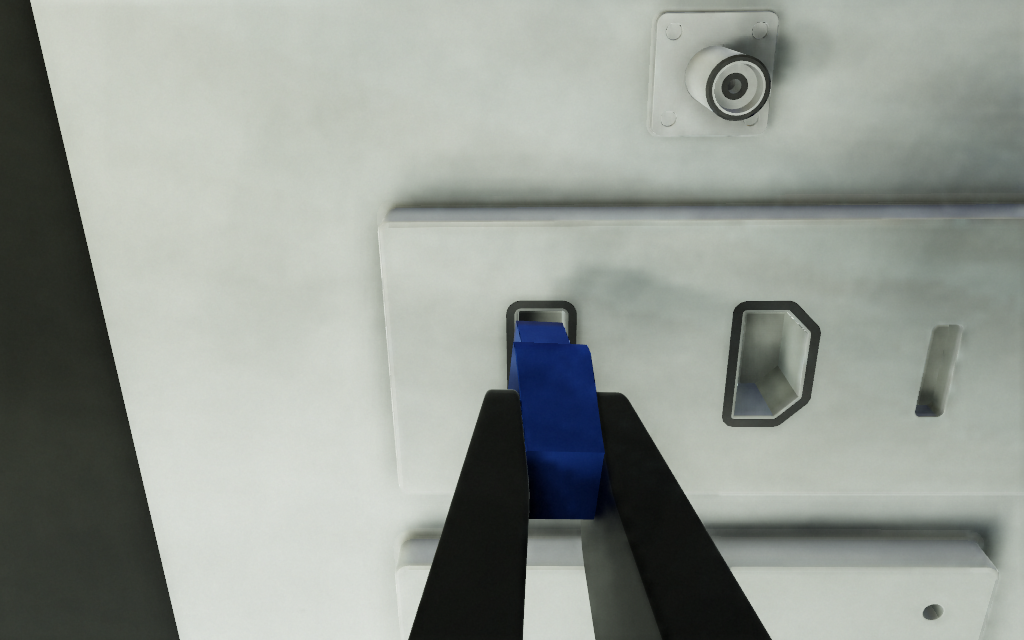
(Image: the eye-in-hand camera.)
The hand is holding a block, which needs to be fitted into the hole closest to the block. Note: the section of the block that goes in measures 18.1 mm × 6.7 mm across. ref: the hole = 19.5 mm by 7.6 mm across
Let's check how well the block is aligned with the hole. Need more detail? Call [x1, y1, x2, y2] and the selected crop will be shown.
[310, 160, 680, 530]
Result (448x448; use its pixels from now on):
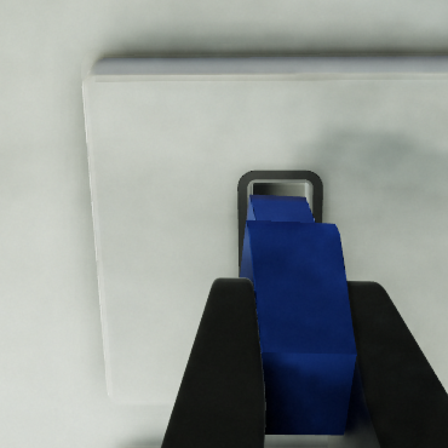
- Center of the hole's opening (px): (280, 250)
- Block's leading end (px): (269, 264)
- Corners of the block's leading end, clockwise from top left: (249, 194), (306, 196), (288, 328), (234, 327)
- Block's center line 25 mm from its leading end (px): (302, 391)
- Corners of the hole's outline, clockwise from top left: (251, 183), (309, 183), (307, 313), (252, 313)
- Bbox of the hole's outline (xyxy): [251, 183, 309, 313]
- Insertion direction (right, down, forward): [0.02, -0.39, 0.92]
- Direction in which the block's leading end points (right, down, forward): [-0.11, -0.42, 0.90]
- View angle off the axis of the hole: 27°
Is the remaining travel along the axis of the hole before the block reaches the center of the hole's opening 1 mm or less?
No
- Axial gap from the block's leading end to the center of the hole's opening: 13.3 mm
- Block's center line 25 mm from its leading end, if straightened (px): (270, 385)
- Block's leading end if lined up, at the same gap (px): (281, 299)
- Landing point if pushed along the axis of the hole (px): (268, 217)
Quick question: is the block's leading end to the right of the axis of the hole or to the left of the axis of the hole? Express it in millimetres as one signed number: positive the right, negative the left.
-1.4
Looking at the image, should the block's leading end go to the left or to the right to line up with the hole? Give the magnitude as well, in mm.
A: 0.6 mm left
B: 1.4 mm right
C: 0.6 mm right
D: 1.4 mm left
B
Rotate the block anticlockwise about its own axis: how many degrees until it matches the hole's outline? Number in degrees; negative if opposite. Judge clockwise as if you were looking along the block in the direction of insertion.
6
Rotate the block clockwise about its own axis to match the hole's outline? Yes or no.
No
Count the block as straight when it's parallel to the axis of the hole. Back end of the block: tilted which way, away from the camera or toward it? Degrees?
Away from the camera, 2°
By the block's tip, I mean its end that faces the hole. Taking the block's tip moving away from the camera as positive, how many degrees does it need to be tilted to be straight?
2°
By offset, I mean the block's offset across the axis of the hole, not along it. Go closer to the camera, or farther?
Farther.
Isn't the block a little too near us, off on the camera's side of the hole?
Yes
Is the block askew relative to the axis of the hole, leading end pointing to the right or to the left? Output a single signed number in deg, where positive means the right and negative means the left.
-7
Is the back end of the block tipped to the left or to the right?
right
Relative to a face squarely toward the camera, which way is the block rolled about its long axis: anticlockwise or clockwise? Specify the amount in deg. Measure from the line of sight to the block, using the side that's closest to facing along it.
Clockwise, 19°
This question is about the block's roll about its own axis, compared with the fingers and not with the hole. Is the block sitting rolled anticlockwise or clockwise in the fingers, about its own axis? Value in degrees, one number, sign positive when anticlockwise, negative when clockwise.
-1
